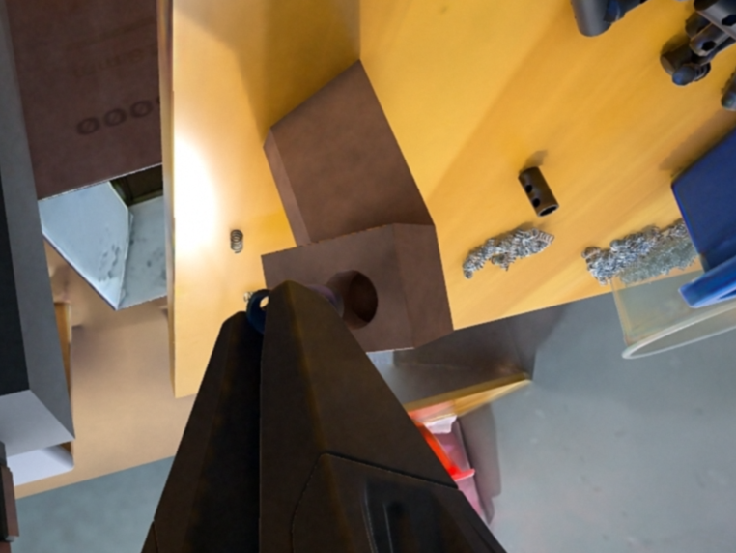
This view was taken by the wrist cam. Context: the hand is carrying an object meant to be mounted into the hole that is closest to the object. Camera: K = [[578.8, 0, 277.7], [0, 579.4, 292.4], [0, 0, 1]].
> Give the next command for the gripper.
Tilt the object's rear end 4.7° to the near side, pivoting on its leading end. Move the object 2.6 mm to the near side. Then push it straight in.
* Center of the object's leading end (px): (326, 305)
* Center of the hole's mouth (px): (349, 299)
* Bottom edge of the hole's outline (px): (355, 330)
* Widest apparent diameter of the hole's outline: 61 px
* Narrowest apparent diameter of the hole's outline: 54 px
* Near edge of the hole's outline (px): (377, 294)
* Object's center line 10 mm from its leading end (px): (294, 310)
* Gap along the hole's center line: 4.9 mm
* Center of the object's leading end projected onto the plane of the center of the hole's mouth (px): (338, 303)
